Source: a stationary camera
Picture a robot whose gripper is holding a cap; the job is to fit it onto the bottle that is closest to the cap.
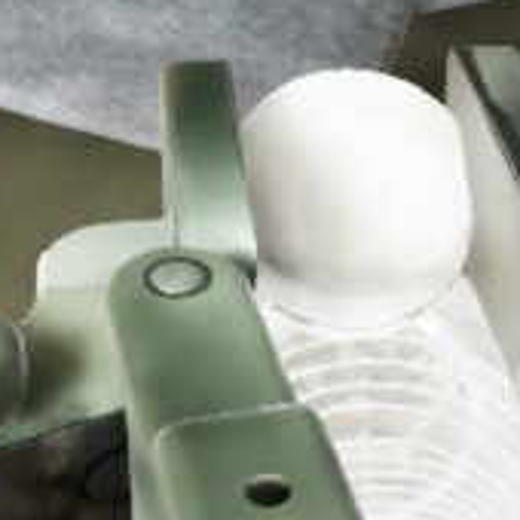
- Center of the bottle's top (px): (356, 366)

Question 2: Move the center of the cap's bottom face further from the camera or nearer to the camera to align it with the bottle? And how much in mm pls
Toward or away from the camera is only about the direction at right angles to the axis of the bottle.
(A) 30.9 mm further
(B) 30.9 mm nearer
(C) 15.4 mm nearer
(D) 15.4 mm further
C

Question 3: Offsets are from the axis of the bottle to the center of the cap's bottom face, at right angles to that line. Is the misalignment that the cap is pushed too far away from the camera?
Yes
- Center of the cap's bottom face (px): (346, 223)

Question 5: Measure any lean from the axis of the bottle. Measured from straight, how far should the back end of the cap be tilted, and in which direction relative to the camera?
4°, away from the camera

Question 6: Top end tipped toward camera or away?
toward
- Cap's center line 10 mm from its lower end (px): (354, 184)

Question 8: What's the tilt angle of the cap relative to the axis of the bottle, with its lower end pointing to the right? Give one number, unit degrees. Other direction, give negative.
-7
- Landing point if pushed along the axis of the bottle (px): (347, 244)
